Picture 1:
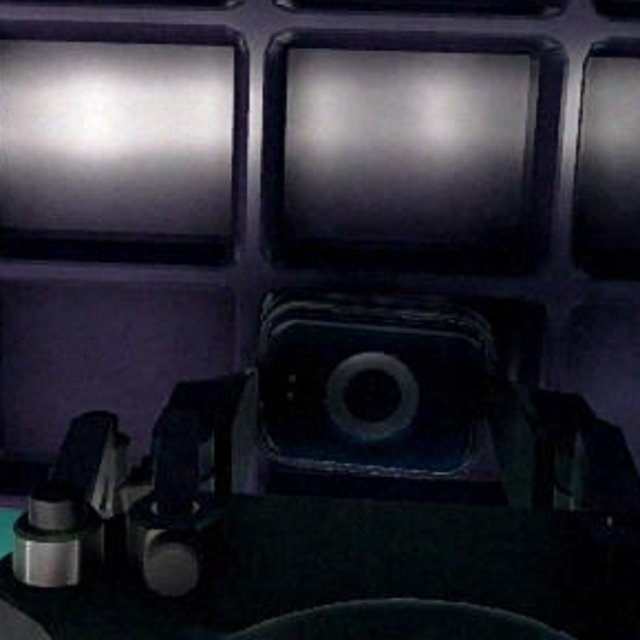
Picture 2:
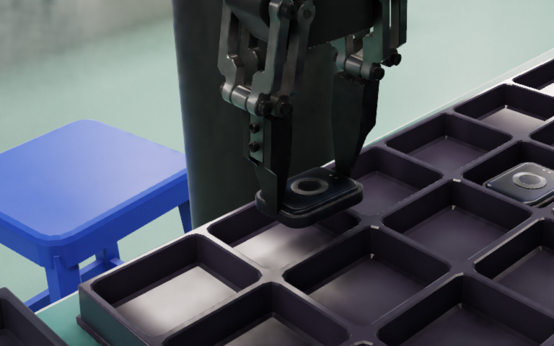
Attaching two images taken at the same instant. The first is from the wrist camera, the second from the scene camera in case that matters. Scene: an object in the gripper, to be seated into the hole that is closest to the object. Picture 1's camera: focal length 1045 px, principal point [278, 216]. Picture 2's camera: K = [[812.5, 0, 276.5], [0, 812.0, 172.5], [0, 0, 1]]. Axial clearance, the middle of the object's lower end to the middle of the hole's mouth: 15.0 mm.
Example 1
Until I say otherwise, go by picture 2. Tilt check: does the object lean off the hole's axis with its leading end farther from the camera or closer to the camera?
Closer
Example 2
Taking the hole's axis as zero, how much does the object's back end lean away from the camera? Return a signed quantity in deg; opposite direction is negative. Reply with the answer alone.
+2.4
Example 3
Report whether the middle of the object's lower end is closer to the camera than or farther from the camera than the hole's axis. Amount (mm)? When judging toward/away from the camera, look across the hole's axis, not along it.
Closer, 3.4 mm
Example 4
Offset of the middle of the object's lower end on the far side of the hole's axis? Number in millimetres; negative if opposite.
-3.4
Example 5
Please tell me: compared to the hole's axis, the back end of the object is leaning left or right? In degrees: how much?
Left, 0.9°
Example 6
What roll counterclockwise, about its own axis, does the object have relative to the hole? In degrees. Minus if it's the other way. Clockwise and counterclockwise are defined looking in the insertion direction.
-3.1
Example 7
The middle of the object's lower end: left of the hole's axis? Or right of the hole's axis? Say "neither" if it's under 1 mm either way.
Right
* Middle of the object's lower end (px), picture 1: [370, 378]
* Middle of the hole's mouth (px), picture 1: [398, 406]
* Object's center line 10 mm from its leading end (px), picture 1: [371, 395]
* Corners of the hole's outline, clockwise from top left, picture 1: [259, 287], [549, 297], [531, 521], [253, 509]
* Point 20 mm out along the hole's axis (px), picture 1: [405, 438]
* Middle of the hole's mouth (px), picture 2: [284, 224]
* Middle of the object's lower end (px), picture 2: [309, 203]
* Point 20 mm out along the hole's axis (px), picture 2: [283, 192]
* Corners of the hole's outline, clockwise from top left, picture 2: [202, 228], [294, 184], [365, 220], [272, 272]
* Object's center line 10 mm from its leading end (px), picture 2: [309, 186]
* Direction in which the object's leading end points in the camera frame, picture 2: [0.04, 0.89, 0.44]
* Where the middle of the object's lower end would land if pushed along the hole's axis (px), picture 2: [310, 227]
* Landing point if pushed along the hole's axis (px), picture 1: [367, 357]
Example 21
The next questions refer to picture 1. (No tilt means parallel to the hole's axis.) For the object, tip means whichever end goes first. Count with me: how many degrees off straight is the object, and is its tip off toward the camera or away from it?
2.1 degrees, toward the camera.
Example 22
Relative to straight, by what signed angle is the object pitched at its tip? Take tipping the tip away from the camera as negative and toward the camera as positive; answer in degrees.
+2.1°
